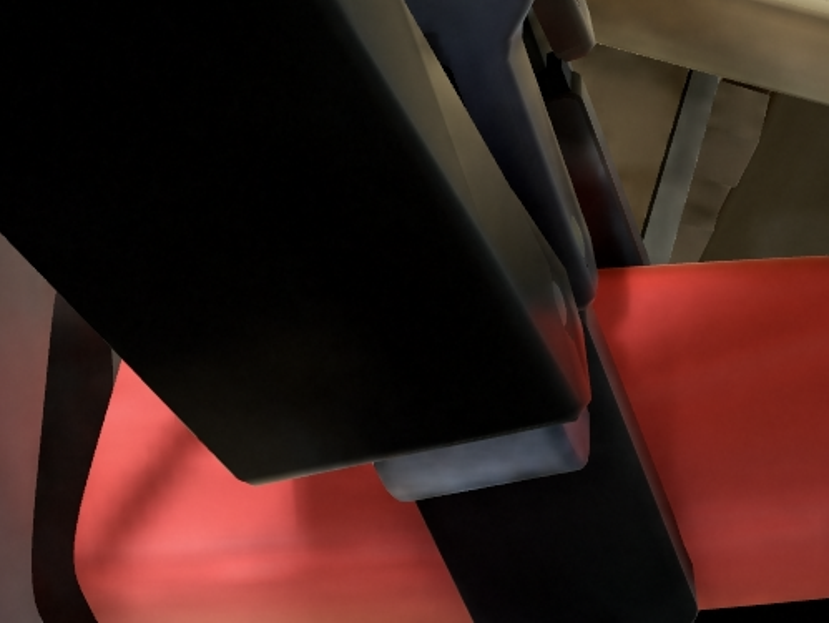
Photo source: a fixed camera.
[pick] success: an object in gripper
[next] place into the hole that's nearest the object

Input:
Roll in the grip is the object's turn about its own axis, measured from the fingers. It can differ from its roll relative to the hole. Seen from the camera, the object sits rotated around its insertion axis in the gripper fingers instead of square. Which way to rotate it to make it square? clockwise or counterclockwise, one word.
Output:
clockwise

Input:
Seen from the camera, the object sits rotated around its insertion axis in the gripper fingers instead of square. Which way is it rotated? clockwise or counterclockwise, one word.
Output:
counterclockwise

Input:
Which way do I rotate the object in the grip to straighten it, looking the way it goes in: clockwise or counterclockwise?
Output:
clockwise

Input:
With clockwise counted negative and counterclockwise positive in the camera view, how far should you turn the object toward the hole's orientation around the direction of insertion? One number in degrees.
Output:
+14°

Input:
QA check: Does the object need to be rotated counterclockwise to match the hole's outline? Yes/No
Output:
Yes

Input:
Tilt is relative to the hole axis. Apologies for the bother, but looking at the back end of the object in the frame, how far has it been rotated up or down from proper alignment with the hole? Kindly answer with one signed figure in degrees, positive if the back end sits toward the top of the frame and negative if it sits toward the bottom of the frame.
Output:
-3°

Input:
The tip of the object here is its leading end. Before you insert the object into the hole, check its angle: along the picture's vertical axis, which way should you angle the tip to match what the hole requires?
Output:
Down

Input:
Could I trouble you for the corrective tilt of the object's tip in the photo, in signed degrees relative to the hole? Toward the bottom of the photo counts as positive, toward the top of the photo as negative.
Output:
+3°

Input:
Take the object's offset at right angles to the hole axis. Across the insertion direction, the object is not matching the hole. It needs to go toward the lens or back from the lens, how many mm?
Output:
Toward the lens, 4 mm.

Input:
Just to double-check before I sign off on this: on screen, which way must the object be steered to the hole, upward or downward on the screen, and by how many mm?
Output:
Upward, 2 mm

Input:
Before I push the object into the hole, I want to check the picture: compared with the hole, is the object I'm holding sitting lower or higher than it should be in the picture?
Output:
lower

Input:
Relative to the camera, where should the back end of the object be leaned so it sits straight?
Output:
Away from the camera

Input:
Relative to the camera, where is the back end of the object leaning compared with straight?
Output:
Toward the camera
